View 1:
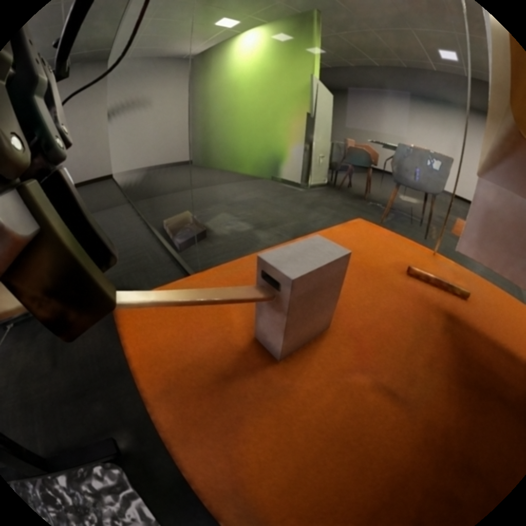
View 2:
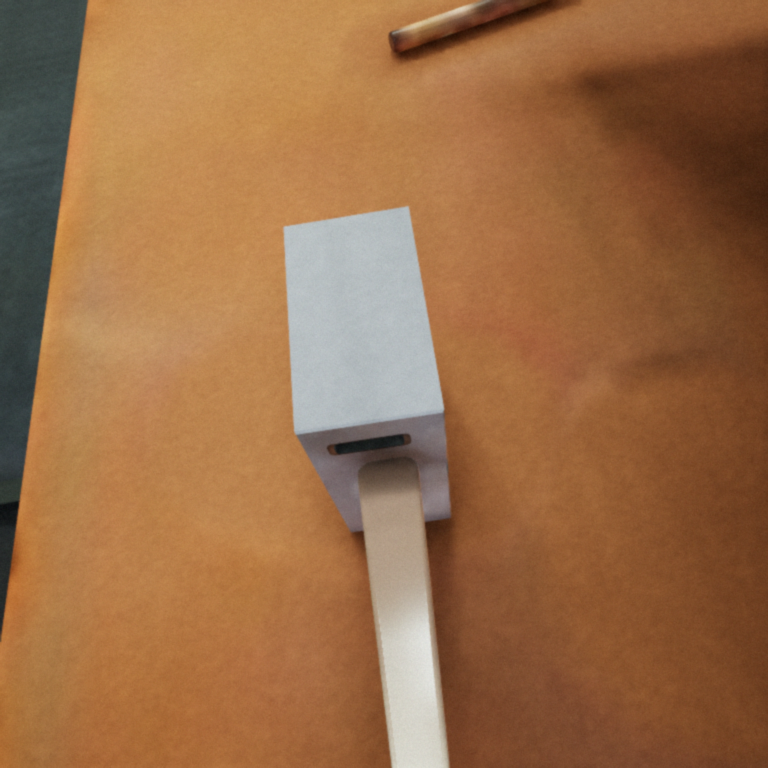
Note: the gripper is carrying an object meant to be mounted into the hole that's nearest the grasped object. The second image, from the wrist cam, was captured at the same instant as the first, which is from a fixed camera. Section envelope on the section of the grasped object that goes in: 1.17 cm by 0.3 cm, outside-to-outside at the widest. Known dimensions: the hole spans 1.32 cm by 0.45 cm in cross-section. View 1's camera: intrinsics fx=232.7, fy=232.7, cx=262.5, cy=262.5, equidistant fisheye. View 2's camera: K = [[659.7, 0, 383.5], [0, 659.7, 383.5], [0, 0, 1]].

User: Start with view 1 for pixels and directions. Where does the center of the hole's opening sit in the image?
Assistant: [270, 280]
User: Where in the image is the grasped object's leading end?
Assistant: [270, 292]
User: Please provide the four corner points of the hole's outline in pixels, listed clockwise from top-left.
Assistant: [262, 270], [279, 283], [278, 290], [262, 277]
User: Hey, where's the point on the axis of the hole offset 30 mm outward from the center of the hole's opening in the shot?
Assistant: [218, 302]
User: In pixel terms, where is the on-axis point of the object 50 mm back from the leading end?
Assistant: [176, 298]
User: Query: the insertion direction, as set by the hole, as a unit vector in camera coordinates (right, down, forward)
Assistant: [0.79, -0.29, 0.54]
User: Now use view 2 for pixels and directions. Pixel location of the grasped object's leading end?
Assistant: [387, 462]
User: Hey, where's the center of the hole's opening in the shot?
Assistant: [369, 444]
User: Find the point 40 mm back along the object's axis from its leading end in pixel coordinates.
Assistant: [409, 660]
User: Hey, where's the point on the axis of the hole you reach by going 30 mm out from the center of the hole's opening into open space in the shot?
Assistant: [387, 609]
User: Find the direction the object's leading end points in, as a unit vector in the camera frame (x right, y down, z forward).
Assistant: [-0.08, -0.64, 0.77]
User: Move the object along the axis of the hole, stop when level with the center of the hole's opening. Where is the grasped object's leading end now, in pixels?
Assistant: [385, 453]
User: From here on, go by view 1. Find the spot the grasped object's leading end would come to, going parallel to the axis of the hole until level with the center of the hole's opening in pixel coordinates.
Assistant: [273, 291]
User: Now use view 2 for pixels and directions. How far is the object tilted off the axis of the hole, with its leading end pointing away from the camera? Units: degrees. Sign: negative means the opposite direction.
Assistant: 21
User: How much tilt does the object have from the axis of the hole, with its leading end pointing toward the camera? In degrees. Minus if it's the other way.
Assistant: -21
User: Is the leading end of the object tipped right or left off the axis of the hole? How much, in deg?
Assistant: right, 1 degree
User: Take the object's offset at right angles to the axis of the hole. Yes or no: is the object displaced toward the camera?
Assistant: No
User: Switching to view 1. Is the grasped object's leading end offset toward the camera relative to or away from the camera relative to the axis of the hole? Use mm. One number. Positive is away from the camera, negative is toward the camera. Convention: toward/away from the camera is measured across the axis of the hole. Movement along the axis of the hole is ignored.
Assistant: 2
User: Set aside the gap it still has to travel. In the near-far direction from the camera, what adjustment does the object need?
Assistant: Move it nearer the camera.
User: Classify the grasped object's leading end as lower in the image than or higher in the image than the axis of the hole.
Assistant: lower
